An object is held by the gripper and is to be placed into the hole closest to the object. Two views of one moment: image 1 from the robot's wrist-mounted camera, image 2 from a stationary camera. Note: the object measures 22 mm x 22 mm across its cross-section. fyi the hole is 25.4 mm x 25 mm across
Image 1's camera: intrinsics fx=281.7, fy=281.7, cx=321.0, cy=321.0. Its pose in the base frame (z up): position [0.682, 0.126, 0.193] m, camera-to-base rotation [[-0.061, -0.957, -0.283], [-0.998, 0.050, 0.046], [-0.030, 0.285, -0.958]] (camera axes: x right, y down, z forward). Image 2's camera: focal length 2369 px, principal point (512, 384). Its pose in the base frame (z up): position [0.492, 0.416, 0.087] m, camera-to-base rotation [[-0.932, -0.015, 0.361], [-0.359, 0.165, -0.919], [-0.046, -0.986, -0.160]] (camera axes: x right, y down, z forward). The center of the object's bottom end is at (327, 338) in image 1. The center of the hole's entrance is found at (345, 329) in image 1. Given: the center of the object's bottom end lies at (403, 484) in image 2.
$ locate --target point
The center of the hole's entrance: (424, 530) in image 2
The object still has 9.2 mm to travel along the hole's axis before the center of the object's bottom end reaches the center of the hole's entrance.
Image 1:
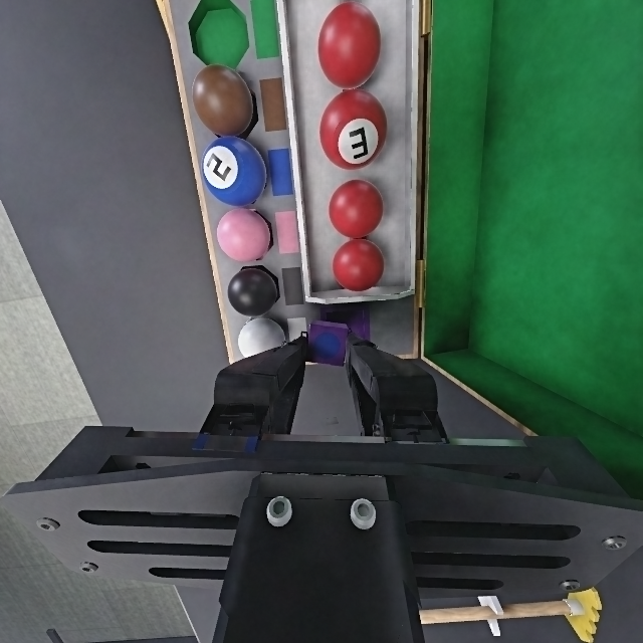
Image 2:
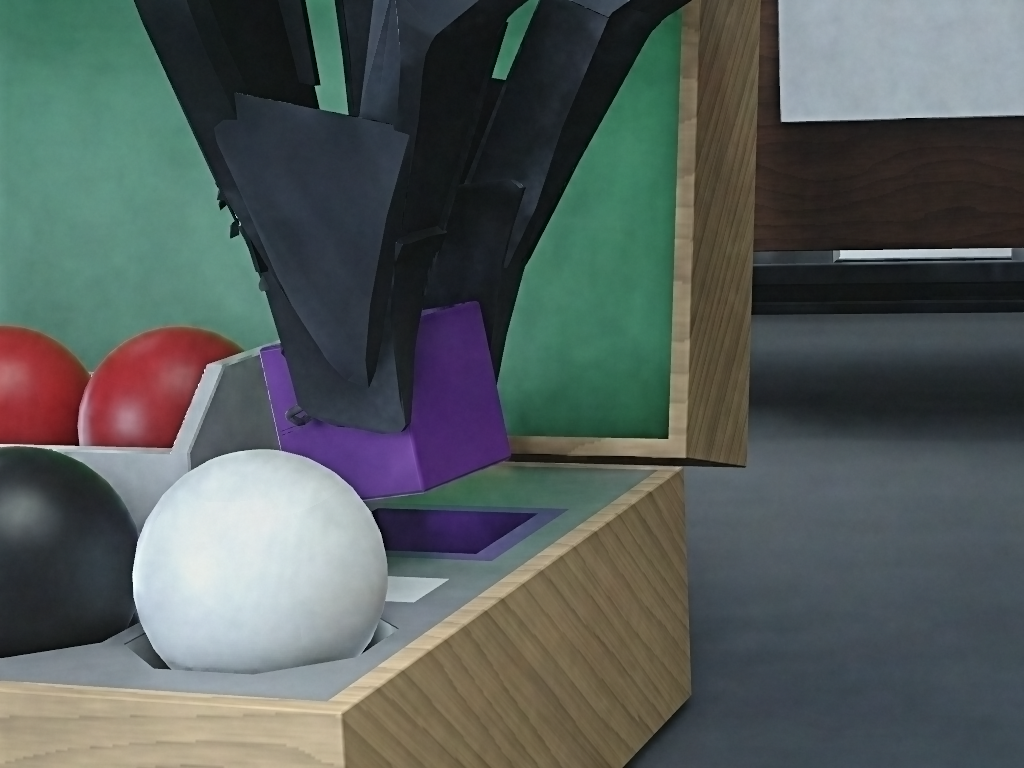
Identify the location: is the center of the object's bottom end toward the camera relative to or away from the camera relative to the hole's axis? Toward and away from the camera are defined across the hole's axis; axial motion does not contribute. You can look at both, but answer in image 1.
away

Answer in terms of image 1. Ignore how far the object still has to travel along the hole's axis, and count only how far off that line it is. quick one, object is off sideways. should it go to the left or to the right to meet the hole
to the right

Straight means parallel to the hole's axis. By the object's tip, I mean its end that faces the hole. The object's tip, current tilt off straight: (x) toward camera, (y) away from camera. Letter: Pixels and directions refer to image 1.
y

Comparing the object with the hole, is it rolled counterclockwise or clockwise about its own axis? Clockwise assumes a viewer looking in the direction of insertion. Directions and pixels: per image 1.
clockwise

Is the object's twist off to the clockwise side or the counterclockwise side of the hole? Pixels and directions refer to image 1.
clockwise

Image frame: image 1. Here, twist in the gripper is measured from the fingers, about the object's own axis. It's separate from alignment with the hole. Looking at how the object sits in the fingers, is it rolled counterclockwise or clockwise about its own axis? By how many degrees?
clockwise, 6.9 degrees
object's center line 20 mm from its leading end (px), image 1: (326, 344)
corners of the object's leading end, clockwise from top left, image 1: (312, 319), (346, 324), (342, 357), (308, 353)
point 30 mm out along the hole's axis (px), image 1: (348, 346)
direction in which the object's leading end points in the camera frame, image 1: [0.03, -0.11, 0.99]
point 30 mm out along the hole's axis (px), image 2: (413, 317)
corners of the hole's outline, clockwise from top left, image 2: (304, 547), (380, 507), (539, 513), (473, 554)
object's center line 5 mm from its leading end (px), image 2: (396, 447)
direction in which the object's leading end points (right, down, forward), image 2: [0.20, 0.98, 0.08]
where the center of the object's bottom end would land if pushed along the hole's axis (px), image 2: (407, 550)
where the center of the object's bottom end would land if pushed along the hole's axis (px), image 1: (327, 334)
